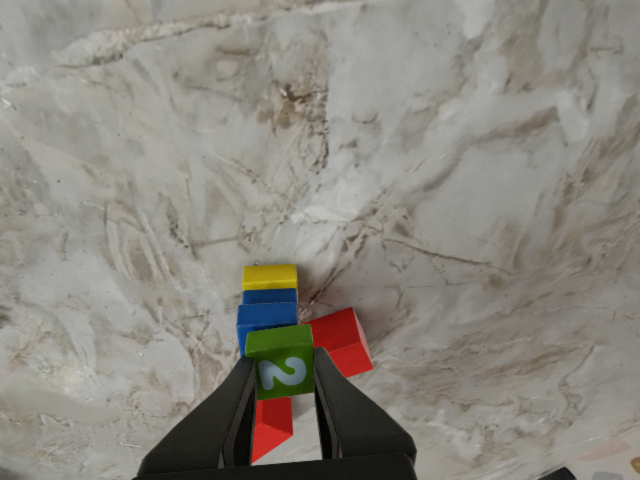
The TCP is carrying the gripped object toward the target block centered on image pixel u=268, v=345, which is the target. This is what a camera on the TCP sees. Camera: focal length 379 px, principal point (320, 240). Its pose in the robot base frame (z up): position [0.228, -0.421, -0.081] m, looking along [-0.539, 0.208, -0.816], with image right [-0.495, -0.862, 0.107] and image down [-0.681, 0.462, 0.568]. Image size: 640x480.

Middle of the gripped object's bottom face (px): (283, 351)
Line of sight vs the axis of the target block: 50.0 degrees
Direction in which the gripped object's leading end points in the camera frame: [-0.09, -0.40, 0.91]
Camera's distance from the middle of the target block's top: 18.8 cm
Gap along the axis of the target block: 4.8 mm
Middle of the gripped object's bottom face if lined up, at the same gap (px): (268, 353)
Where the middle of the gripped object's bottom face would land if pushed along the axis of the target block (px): (282, 343)

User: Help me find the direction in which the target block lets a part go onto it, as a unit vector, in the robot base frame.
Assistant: [0.00, 0.00, -1.00]

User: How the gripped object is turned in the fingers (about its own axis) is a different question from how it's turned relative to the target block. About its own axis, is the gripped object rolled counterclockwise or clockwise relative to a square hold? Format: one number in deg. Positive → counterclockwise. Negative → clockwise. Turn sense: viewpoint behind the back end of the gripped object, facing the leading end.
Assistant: +5.7

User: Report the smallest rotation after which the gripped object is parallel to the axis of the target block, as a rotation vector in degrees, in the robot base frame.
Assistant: [-5, -10, 0]

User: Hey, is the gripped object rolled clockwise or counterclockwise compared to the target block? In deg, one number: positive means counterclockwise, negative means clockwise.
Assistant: +5.8

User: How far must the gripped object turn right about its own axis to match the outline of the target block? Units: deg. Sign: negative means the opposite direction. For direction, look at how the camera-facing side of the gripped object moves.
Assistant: +5.8

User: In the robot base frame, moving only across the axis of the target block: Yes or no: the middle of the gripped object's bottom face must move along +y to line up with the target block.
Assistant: Yes

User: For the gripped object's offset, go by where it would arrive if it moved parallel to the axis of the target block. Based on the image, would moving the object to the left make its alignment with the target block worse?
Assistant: No

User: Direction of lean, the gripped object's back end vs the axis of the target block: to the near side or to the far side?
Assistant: Near side

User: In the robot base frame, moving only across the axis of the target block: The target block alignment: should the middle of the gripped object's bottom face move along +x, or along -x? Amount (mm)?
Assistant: +x, 3.2 mm
